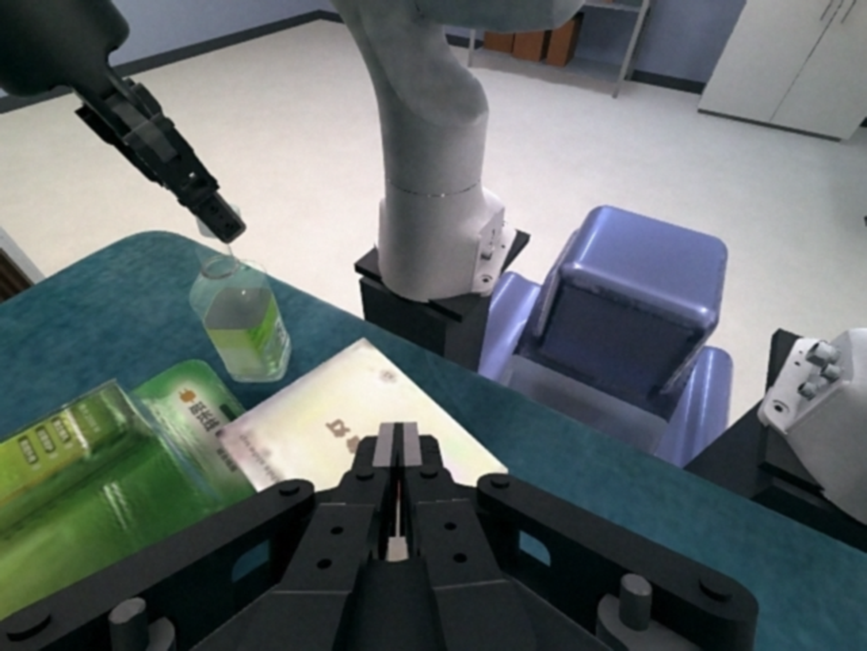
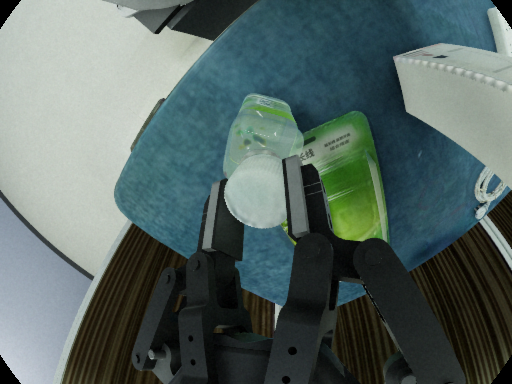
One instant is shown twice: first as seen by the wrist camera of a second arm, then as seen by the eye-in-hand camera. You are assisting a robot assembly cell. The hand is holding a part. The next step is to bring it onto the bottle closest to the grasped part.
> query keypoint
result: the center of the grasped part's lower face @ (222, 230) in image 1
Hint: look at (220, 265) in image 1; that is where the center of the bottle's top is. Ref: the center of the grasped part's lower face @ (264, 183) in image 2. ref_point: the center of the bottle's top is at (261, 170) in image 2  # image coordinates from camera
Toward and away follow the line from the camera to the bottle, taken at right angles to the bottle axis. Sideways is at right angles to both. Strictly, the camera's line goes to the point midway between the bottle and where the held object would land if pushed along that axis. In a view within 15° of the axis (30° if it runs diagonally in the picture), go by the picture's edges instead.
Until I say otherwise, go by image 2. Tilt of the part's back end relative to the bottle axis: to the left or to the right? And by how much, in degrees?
Left, 11 degrees

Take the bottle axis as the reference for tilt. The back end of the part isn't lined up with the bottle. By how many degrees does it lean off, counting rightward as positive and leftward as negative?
-11°

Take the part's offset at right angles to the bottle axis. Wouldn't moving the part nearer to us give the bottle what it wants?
No

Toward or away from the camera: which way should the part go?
Away from the camera

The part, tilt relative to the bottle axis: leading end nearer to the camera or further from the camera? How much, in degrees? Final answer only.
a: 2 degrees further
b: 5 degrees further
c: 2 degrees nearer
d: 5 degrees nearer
b

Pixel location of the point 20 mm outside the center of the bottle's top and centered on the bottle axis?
(260, 187)

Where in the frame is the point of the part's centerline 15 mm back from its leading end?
(258, 199)

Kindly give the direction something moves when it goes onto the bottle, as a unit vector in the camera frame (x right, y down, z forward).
[0.04, -0.59, 0.81]

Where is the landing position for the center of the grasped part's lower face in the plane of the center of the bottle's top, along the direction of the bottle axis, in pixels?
(265, 153)

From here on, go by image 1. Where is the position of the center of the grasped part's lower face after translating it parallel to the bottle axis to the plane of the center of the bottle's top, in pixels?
(236, 265)
